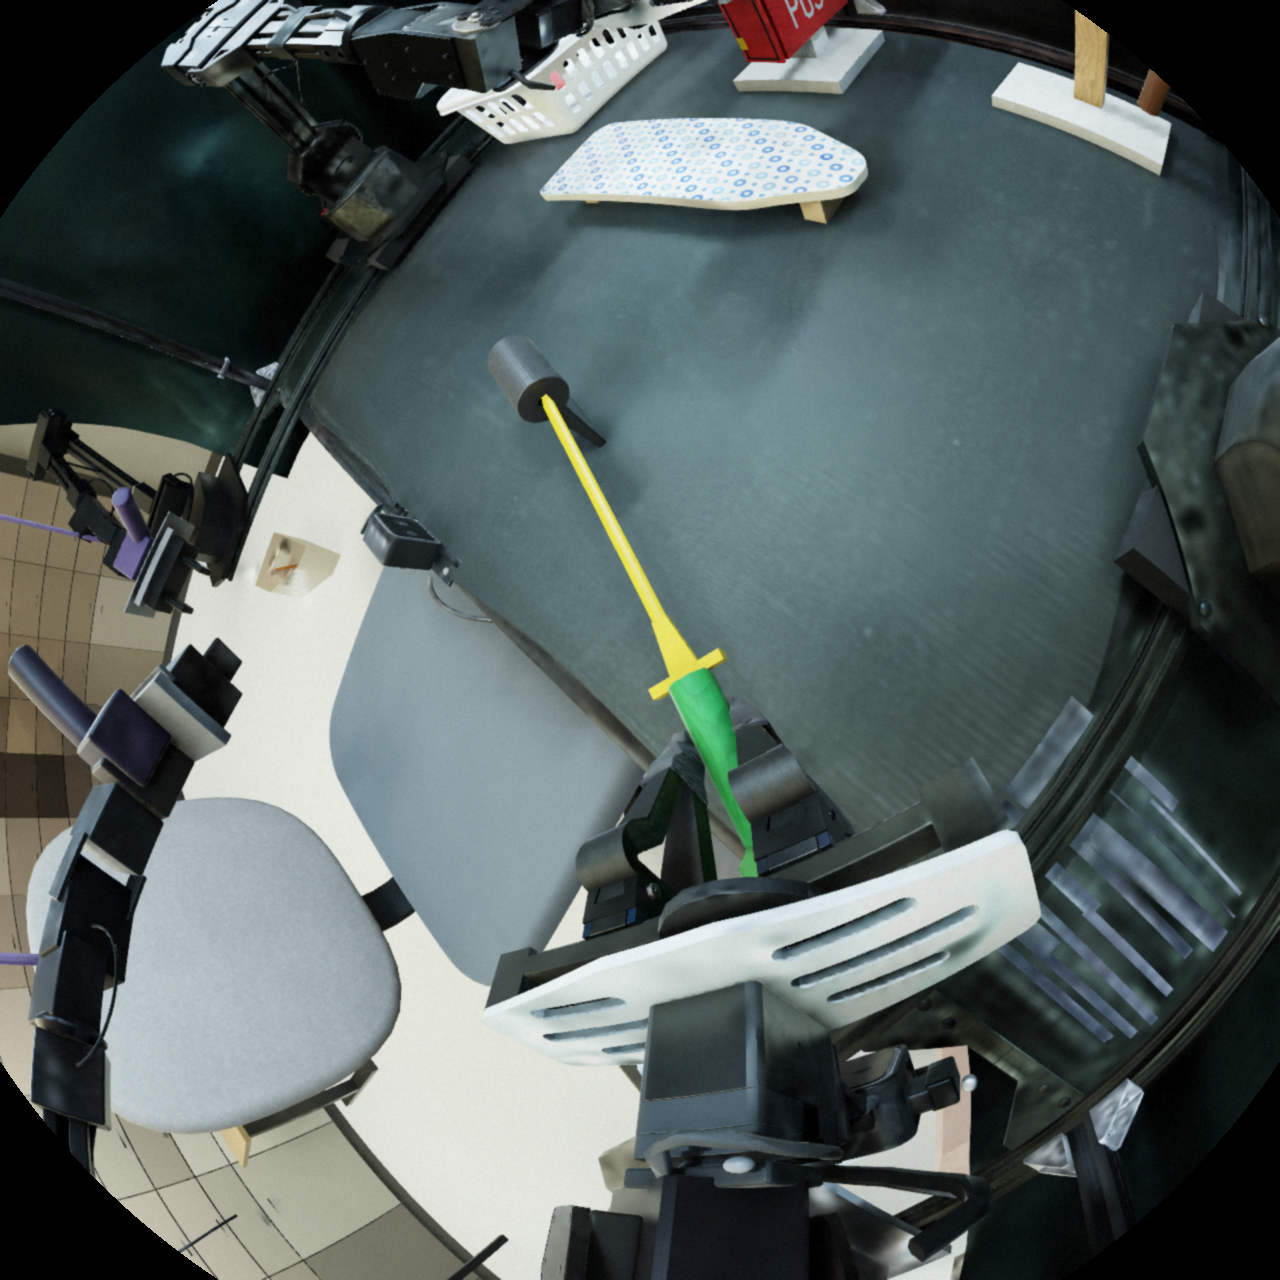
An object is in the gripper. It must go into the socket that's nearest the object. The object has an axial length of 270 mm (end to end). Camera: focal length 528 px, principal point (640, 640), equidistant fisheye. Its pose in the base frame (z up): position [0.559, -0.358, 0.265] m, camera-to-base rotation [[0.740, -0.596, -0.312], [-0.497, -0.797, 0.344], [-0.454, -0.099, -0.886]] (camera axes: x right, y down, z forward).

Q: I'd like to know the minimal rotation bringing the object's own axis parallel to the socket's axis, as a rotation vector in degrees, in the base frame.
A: [-1, 0, 6]
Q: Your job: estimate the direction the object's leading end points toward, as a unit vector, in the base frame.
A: [0.11, 0.99, 0.02]
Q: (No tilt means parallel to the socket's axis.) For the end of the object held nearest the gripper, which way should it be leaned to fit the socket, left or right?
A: right
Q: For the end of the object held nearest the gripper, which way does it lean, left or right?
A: left
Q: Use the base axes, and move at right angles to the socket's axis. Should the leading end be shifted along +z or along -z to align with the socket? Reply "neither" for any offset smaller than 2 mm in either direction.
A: -z
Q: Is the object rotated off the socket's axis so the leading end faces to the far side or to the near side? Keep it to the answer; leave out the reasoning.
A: near side
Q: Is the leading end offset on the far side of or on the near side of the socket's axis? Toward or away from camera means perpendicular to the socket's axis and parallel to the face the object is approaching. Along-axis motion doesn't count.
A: near side
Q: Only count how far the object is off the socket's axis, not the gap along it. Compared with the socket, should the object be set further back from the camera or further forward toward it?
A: Further back
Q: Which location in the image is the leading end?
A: (543, 396)
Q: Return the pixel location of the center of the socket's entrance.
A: (543, 400)
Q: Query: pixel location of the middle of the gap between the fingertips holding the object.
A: (715, 721)
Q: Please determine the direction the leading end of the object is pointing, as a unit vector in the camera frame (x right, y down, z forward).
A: [-0.42, -0.86, 0.29]
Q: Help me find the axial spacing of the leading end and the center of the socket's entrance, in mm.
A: 4.1 mm
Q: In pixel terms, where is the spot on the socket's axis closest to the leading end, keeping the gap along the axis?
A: (546, 404)
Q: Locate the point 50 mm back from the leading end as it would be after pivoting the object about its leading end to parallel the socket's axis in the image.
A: (584, 451)
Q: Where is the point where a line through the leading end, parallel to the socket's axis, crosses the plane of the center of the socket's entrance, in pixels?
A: (541, 392)
